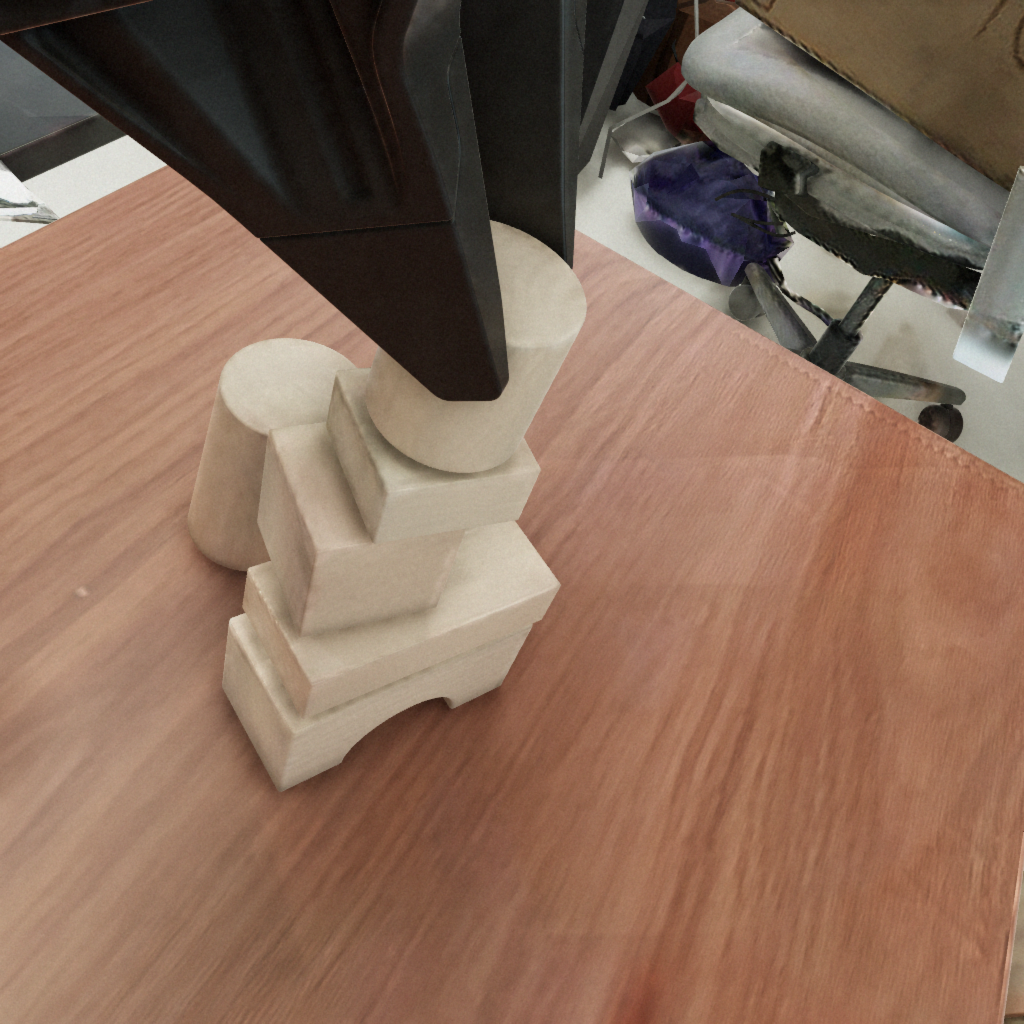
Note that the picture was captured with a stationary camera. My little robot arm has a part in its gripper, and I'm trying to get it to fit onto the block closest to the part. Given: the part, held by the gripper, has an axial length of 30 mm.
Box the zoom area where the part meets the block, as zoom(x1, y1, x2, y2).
zoom(240, 210, 630, 600)
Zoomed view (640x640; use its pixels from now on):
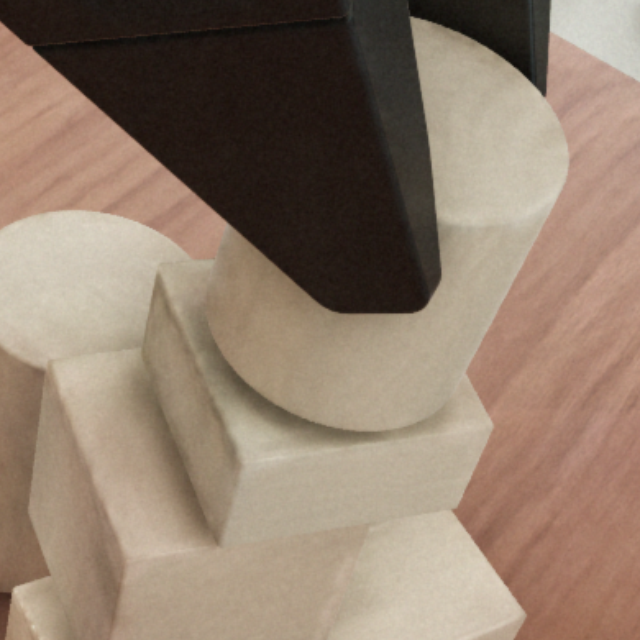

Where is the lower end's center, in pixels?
[336, 327]

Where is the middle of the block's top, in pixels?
[325, 342]

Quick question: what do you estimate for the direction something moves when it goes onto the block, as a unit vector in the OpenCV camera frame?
[-0.27, 0.62, 0.73]

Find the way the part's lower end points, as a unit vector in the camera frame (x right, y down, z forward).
[-0.34, 0.58, 0.74]

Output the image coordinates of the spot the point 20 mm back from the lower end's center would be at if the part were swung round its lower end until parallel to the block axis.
[382, 184]

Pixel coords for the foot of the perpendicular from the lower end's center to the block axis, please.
[330, 327]

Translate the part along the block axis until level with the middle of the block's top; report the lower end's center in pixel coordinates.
[331, 342]

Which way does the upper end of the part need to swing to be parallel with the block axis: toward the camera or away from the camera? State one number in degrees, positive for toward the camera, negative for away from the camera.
-1

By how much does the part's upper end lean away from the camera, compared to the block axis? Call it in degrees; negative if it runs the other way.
-1

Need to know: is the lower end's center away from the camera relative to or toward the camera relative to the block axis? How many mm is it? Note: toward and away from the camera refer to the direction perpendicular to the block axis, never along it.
away, 0.3 mm

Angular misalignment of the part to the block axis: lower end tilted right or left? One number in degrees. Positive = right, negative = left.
-4
